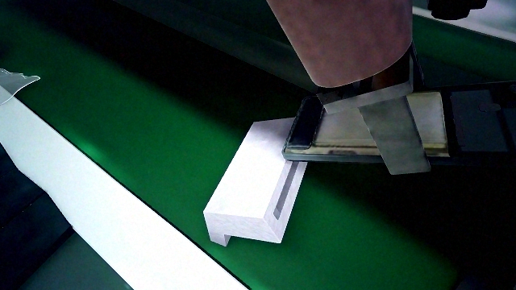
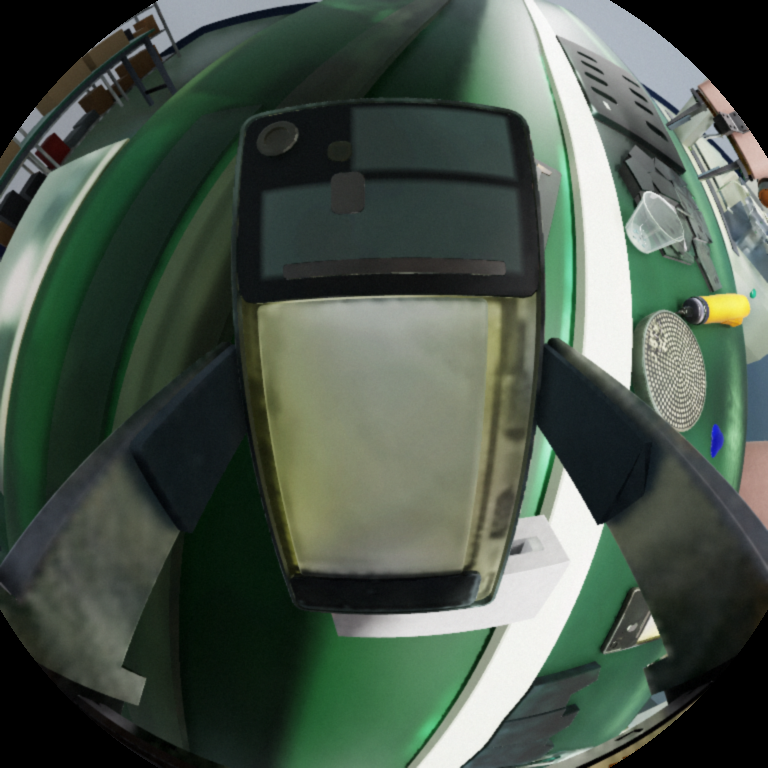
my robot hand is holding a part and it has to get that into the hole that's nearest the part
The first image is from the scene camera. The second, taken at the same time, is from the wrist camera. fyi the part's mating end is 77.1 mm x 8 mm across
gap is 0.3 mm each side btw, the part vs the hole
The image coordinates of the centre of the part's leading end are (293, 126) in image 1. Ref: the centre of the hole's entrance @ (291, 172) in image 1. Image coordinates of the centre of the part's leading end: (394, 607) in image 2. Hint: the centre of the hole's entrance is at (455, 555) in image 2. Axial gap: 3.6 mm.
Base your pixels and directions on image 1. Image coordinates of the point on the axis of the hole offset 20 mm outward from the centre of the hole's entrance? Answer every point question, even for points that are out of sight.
(313, 172)

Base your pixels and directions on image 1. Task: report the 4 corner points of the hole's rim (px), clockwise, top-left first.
(301, 138), (304, 145), (280, 213), (275, 207)

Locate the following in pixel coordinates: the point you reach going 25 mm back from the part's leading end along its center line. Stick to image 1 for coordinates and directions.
(322, 125)

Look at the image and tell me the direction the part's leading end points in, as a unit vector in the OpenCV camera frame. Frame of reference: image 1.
[-0.88, -0.01, 0.47]

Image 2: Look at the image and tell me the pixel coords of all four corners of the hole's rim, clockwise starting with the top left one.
(371, 551), (527, 538), (533, 551), (370, 566)

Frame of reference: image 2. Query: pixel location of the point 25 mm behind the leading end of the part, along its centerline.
(394, 567)

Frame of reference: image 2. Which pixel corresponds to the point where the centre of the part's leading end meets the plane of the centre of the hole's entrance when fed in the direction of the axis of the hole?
(394, 611)

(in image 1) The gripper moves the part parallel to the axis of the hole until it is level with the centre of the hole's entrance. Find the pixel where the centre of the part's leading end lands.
(290, 126)

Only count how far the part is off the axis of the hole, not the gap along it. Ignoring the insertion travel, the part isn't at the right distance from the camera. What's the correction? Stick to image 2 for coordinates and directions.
Move it farther from the camera.

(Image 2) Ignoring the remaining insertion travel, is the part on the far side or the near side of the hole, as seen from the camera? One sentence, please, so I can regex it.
It is on the near side.

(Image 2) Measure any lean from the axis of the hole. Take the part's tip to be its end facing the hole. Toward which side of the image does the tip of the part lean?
Right

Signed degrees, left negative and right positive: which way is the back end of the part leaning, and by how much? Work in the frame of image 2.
-3°

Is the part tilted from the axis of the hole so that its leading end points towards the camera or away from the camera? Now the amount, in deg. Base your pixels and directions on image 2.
5° towards

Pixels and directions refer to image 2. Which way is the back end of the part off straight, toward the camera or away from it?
Away from the camera, by 5°.
